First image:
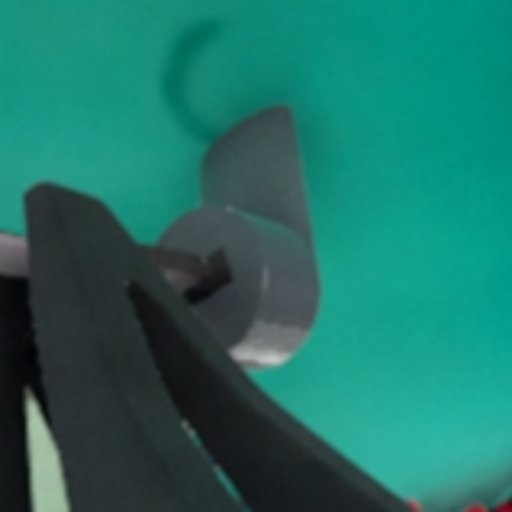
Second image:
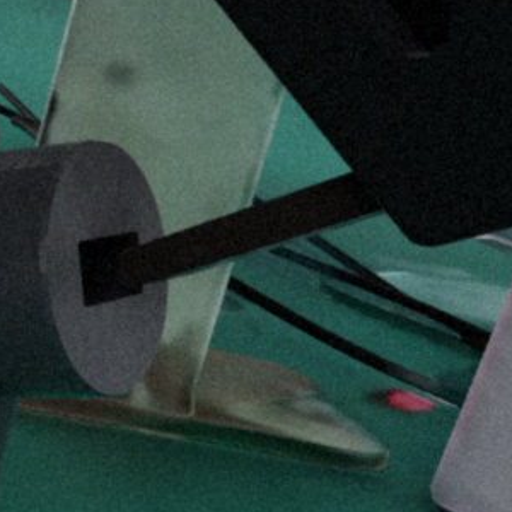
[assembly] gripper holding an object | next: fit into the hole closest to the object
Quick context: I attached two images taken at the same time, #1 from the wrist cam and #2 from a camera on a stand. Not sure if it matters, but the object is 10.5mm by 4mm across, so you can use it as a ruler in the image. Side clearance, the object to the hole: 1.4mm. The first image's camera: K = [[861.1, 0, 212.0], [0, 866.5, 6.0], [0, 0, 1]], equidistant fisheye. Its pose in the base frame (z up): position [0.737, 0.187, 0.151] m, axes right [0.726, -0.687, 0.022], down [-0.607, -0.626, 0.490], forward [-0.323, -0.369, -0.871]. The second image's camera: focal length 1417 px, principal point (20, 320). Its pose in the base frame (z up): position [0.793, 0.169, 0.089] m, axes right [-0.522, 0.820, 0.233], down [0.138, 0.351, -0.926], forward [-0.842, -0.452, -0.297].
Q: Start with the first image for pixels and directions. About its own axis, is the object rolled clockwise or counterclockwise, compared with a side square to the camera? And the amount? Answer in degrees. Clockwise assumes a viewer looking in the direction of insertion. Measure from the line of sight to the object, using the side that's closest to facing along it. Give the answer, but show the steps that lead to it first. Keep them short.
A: Across its leading end, its midline runs from (177, 268) to (187, 289)
Square to the camera, that would run from (184, 267) to (181, 291)
So it's rolled about 34° counterclockwise
=> 34 degrees counterclockwise

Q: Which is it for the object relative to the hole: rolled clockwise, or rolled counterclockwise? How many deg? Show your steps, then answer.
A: Across its leading end, its midline runs from (177, 268) to (187, 289)
Matched to the hole, that would run from (177, 268) to (187, 289)
So it's rolled about 0°
=> 0 degrees

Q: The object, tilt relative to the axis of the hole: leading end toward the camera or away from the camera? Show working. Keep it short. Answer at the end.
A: Leading end at (182, 279)
30 mm back along its center line: (85, 265)
If it were straight, that would be at (43, 242)
The difference has a component of 38.9 px toward the camera
At about 4.69 px/mm, that's 38.9 / 4.69 = 8.3 mm
Its back end leans asin(8.3 / 30) = 16° that way, so its leading end points away from the camera
=> Away

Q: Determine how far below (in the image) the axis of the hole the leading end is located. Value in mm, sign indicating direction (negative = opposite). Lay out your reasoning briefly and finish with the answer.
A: Leading end at (182, 279), hole at (199, 282)
Gap along the axis ≈ 3.8 mm
Pushed straight in, it lands at (197, 282)
Its miss has a component of 1.5 px down in the image
Scale that way ≈ 5.91 px/mm
Offset = 1.5 / 5.91 = 0.3 mm
=> +0.3

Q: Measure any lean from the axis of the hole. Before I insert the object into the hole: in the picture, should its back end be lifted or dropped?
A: Lifted
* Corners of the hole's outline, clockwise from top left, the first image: (166, 282), (222, 245), (234, 280), (176, 317)
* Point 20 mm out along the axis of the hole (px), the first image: (115, 260)
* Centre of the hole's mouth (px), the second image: (111, 268)
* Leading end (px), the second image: (146, 266)
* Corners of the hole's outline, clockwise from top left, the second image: (77, 241), (137, 230), (143, 292), (84, 308)
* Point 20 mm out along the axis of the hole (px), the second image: (293, 256)
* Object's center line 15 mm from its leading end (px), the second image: (264, 227)
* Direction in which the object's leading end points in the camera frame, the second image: [-0.69, 0.22, 0.68]
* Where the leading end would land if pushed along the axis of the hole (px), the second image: (114, 268)
